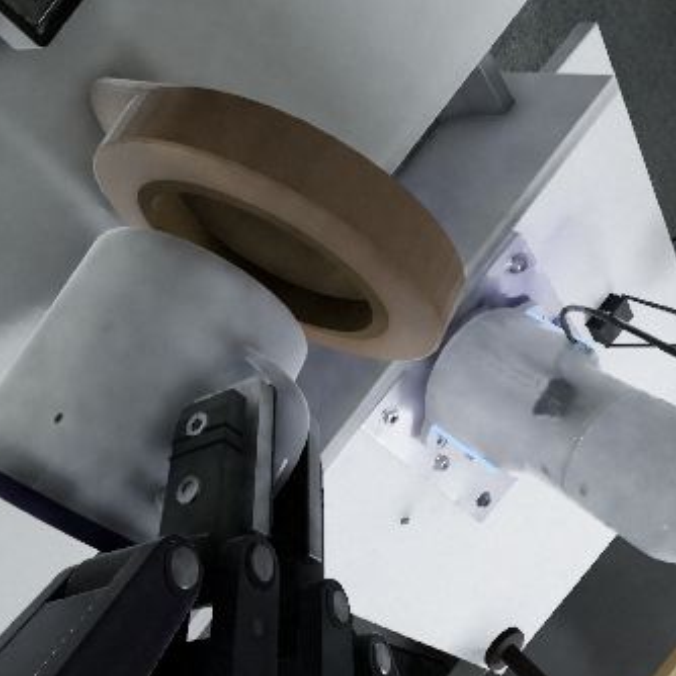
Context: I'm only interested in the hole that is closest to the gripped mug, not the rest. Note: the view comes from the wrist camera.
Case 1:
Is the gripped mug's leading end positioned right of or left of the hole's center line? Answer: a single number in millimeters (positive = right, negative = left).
-11.4

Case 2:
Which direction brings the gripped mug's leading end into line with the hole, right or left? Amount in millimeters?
11.4 mm right

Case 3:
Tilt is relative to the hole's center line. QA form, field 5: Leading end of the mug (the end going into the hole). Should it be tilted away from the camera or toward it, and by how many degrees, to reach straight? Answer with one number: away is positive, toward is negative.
-6°

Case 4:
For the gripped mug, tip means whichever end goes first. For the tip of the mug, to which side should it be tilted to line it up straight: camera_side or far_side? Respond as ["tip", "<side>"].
["tip", "camera_side"]

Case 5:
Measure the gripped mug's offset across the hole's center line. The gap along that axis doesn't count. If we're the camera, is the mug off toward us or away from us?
away from us

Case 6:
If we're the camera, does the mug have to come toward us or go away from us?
toward us
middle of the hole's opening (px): [259, 269]
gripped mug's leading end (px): [206, 294]
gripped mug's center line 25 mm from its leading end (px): [170, 356]
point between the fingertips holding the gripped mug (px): [255, 410]
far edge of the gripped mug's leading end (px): [193, 323]
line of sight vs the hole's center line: 72 degrees
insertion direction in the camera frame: [0.47, -0.86, 0.23]
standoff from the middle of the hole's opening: 15.0 mm
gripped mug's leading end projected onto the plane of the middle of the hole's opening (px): [227, 259]
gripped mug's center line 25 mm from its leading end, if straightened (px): [170, 357]
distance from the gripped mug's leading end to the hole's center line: 14.2 mm
